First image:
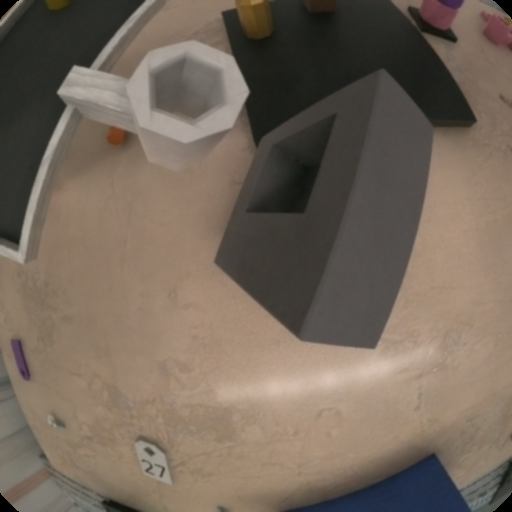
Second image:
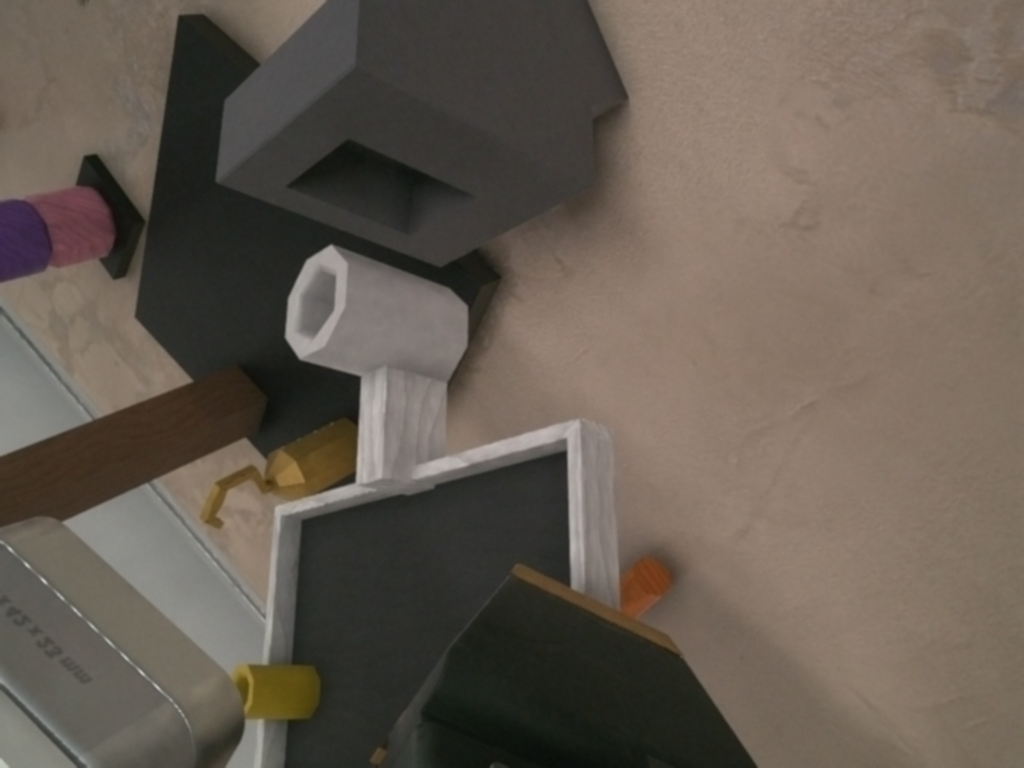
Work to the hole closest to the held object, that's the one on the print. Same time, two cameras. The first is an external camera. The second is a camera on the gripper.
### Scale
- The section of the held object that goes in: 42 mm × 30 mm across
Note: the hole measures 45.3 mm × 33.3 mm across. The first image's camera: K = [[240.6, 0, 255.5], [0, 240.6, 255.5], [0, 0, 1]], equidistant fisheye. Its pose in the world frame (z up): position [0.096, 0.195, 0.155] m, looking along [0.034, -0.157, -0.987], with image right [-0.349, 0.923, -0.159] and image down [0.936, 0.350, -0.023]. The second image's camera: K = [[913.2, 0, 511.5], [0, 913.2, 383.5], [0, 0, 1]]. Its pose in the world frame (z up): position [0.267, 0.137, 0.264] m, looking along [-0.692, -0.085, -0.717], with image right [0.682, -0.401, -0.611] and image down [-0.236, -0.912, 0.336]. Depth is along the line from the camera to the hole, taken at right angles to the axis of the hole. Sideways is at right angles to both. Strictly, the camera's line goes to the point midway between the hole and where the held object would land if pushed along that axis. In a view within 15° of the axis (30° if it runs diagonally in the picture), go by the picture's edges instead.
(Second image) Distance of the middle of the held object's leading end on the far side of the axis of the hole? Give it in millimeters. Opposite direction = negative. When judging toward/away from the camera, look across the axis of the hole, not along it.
4.7
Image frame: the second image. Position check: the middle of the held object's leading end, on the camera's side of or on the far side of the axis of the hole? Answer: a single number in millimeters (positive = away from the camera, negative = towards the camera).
4.7
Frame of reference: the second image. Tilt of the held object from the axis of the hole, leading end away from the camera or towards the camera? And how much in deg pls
Away, 0.4°
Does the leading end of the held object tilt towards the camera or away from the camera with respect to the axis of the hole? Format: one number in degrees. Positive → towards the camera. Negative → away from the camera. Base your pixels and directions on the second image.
-0.4
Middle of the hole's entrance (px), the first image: (283, 169)
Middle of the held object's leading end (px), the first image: (221, 132)
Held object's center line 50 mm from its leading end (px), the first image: (92, 86)
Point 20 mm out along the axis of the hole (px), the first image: (232, 143)
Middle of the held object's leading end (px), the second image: (380, 274)
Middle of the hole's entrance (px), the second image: (382, 191)
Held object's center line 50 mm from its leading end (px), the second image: (373, 439)
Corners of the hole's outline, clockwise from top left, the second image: (285, 186), (348, 138), (477, 196), (410, 235)
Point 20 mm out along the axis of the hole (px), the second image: (379, 252)
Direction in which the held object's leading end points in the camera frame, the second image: [0.00, -0.95, 0.33]
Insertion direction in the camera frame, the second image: [0.00, -0.95, 0.32]
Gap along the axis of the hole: 24.6 mm
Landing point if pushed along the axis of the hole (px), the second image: (384, 199)
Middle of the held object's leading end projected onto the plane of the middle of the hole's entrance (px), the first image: (282, 162)
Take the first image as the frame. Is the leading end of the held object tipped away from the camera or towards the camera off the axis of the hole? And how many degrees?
Away, 0.4°
